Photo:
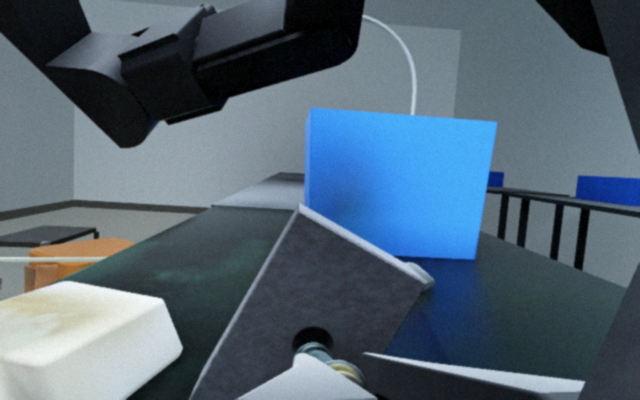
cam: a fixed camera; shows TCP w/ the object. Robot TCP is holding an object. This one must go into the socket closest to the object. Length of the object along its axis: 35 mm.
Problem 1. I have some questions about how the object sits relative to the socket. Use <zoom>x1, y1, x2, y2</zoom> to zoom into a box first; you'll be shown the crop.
<zoom>260, 290, 370, 400</zoom>
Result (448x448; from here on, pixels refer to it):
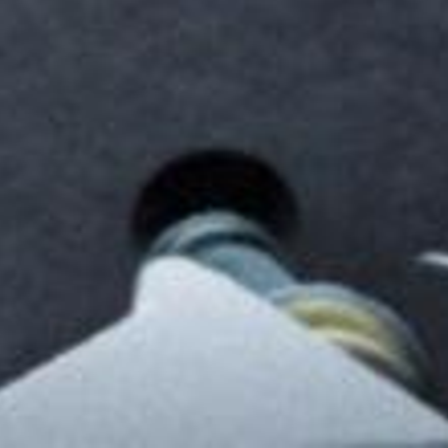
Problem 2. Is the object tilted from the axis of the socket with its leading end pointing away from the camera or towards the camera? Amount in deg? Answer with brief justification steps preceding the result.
Leading end at (212, 295)
10 mm back along its center line: (236, 335)
If it were straight, that would be at (216, 356)
The difference has a component of 17.5 px towards the camera
At about 11.58 px/mm, that's 17.5 / 11.58 = 1.5 mm
Its rear end leans asin(1.5 / 10) = 9° that way, so its leading end points away from the camera
Final answer: 9 degrees away
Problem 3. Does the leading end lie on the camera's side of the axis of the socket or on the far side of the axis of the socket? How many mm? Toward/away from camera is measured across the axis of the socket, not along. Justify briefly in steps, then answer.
Leading end at (212, 295), socket at (215, 234)
Gap along the axis ≈ 6.6 mm
Pushed straight in, it lands at (210, 260)
Its miss has a component of 25.4 px away from the camera
Scale that way ≈ 10.39 px/mm
Offset = 25.4 / 10.39 = 2.4 mm
Final answer: 2.4 mm to the far side
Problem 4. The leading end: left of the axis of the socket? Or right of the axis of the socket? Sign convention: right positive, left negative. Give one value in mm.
-0.7
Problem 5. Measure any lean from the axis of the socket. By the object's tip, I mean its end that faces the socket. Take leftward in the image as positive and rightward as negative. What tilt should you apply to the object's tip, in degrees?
-10°
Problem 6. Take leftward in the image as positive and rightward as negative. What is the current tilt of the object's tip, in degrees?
10°
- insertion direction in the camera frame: [-0.05, -0.09, 0.99]
